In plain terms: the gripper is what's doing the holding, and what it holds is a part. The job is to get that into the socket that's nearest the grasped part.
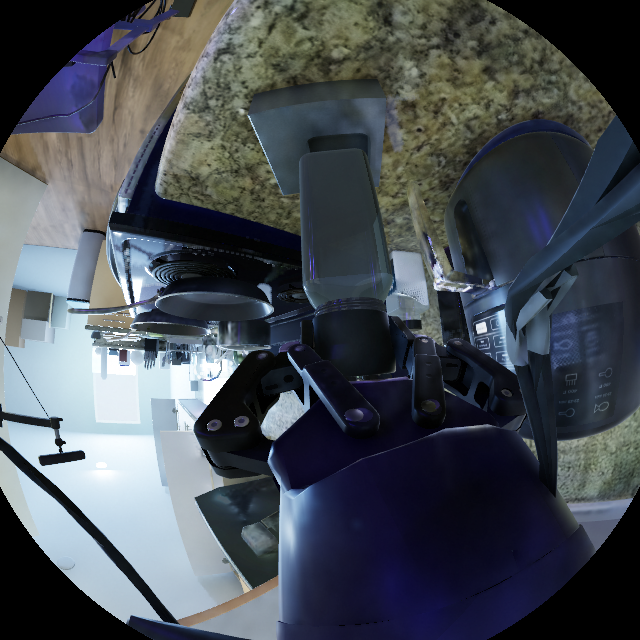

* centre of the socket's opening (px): (339, 156)
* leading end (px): (334, 171)
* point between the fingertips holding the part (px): (350, 329)
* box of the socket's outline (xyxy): [304, 132, 371, 178]
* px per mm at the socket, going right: 1.0
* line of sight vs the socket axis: 43 degrees
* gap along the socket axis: 23.7 mm
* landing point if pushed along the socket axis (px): (333, 154)

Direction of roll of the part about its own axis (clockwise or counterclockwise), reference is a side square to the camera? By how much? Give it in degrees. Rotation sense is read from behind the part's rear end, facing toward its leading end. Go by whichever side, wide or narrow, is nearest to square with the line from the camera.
2 degrees clockwise

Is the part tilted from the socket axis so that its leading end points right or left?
left

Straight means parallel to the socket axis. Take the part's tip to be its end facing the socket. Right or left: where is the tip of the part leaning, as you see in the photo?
left

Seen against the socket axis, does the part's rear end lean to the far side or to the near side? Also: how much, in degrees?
2 degrees to the near side

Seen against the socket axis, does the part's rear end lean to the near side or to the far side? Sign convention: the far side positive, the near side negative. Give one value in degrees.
-2

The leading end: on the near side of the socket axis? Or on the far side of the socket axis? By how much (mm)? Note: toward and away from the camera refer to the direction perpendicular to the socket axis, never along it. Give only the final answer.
4.0 mm to the near side

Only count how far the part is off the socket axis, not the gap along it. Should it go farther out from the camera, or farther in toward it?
Farther out from the camera, 4.0 mm.
